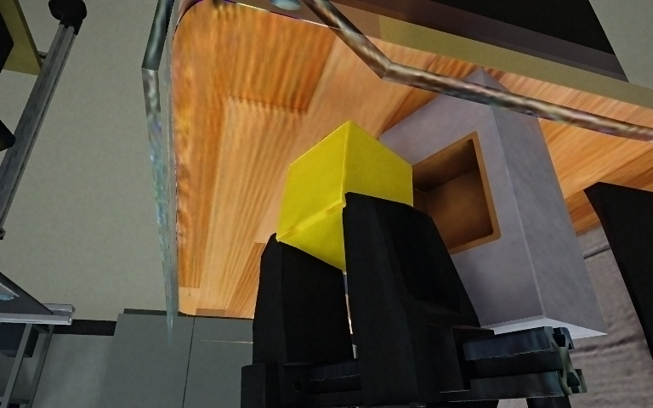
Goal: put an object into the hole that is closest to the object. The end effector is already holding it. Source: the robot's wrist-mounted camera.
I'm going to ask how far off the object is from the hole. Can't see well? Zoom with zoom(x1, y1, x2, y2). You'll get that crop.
zoom(200, 98, 510, 408)
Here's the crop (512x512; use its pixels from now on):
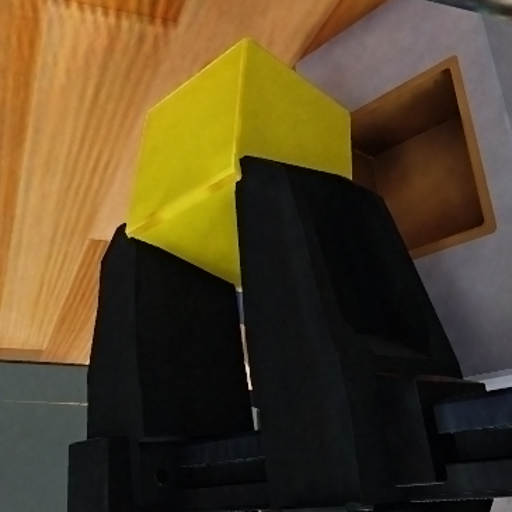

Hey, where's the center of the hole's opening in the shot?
(393, 173)

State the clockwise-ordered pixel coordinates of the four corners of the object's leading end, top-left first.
(248, 170), (351, 110), (356, 246), (239, 294)

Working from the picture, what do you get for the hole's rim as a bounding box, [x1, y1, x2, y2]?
[324, 65, 485, 276]

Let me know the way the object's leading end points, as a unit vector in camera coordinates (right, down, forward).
[0.76, 0.43, 0.49]

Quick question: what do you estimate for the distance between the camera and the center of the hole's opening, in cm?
14.0 cm

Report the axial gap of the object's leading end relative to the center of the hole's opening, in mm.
15.3 mm

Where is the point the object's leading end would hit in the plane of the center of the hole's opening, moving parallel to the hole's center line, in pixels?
(347, 222)

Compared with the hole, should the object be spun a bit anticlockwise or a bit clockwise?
clockwise

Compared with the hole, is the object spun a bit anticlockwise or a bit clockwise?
anticlockwise

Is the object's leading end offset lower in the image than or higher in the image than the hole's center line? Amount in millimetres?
Lower, 12.6 mm

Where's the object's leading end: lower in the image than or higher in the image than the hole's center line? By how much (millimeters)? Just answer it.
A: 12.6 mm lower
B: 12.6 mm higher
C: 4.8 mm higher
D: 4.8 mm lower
A

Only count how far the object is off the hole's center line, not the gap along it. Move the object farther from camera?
No

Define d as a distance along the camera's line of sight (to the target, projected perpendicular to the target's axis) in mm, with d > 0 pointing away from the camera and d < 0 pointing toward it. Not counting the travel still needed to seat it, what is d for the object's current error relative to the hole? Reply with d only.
6.3

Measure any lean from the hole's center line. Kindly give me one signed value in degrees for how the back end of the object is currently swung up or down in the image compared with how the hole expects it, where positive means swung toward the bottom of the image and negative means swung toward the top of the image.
-8.0°

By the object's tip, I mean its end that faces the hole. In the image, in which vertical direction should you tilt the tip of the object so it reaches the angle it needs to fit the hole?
Up

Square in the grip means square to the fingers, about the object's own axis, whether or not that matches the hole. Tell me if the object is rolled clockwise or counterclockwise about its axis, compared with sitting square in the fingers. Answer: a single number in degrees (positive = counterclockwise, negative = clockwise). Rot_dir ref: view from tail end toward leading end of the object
1.6

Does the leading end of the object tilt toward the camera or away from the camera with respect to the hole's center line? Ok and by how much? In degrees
Toward, 5.0°

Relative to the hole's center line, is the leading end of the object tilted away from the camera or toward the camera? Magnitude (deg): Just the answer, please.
Toward, 5.0°
